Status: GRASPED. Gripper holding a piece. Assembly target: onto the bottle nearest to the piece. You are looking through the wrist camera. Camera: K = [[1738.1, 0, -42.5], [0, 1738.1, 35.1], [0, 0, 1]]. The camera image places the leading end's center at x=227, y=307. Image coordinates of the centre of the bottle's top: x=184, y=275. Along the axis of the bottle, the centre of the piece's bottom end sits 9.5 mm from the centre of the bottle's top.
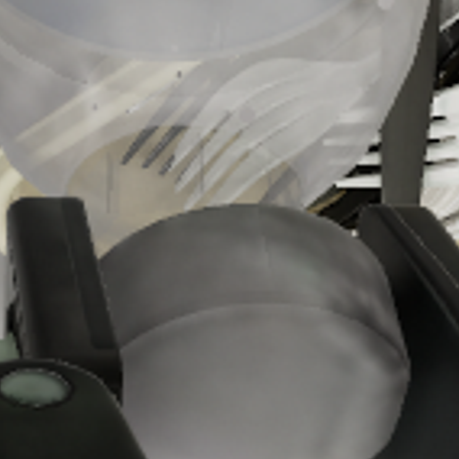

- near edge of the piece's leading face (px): x=225, y=198
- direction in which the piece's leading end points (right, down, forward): [-0.02, -0.66, 0.75]
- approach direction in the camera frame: [0.08, -0.67, 0.74]
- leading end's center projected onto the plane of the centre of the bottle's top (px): x=224, y=230
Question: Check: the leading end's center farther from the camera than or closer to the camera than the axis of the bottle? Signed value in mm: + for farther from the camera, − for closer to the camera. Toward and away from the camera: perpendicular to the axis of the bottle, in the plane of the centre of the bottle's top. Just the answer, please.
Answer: -6.6
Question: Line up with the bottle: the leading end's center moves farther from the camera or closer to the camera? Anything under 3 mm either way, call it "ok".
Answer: farther
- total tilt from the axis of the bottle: 5.4°
